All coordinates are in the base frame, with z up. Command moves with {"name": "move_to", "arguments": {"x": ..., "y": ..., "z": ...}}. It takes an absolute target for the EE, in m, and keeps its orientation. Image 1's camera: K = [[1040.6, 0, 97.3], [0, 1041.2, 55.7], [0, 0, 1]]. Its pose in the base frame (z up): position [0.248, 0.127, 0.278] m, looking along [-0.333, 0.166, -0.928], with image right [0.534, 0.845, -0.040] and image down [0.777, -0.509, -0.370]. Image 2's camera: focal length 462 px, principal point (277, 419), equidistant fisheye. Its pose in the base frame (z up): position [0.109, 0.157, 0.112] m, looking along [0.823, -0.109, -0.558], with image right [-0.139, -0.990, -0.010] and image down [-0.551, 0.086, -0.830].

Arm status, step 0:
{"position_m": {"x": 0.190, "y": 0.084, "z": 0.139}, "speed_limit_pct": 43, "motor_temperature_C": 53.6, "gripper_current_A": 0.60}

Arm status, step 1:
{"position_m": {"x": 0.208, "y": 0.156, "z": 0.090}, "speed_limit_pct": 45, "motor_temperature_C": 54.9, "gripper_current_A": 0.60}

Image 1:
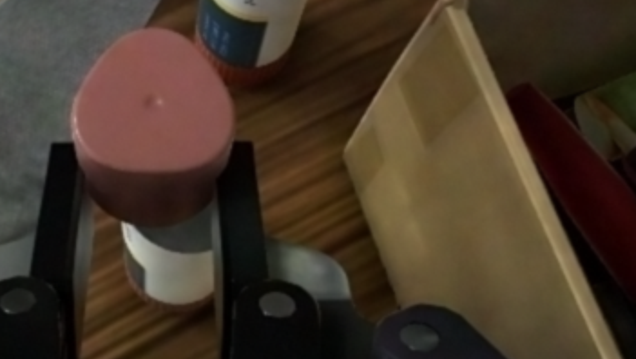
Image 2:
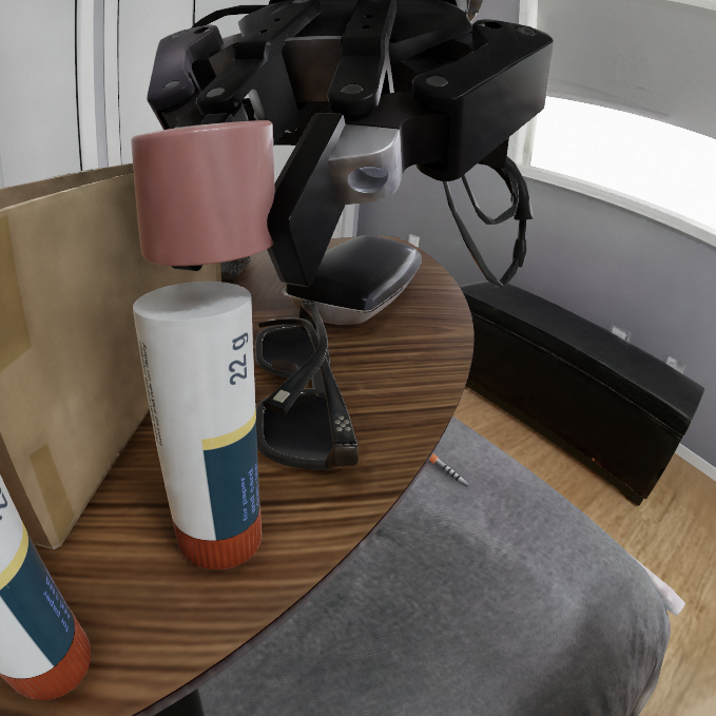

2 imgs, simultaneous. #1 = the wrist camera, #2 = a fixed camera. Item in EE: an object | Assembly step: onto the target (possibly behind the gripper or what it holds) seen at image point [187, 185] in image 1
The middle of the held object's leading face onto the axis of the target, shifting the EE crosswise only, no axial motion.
{"name": "move_to", "arguments": {"x": 0.214, "y": 0.161, "z": 0.090}}
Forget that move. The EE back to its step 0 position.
{"name": "move_to", "arguments": {"x": 0.190, "y": 0.084, "z": 0.139}}
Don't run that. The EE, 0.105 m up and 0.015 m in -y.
{"name": "move_to", "arguments": {"x": 0.208, "y": 0.141, "z": 0.195}}
